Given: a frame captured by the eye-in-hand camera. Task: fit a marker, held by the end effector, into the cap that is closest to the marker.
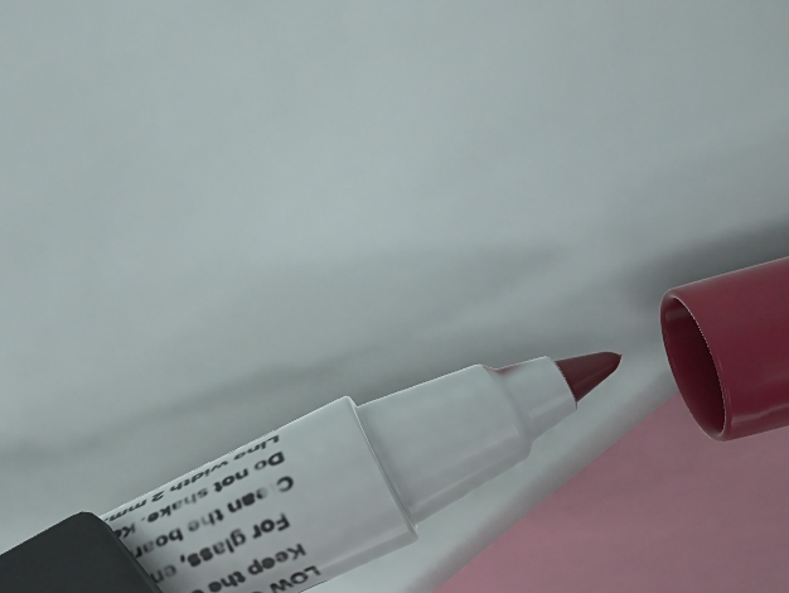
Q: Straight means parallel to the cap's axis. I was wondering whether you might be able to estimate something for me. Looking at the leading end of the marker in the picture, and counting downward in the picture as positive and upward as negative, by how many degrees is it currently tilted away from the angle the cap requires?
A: -10.4°
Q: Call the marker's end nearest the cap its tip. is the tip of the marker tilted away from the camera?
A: yes
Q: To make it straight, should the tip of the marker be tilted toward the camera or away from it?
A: The tip should be tilted 2.5° toward the camera.
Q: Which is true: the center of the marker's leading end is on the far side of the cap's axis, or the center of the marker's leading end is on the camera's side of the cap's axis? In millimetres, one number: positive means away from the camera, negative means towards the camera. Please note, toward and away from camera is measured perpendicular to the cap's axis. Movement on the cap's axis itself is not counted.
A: -3.1
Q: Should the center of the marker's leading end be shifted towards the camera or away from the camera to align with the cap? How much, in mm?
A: Away, 3.1 mm
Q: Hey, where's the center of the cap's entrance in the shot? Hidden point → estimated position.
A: x=691, y=365
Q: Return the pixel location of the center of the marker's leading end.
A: x=622, y=354
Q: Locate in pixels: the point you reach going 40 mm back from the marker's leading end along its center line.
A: x=255, y=525
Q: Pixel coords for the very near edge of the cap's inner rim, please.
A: x=712, y=361
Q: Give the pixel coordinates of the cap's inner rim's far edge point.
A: x=672, y=369
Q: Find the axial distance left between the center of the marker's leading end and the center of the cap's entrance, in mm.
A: 6.1 mm
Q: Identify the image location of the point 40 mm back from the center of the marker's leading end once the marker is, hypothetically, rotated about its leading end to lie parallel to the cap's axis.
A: x=235, y=461
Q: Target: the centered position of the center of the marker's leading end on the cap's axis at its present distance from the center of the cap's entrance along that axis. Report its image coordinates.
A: x=624, y=383
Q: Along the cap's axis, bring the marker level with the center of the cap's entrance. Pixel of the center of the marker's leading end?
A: x=690, y=335
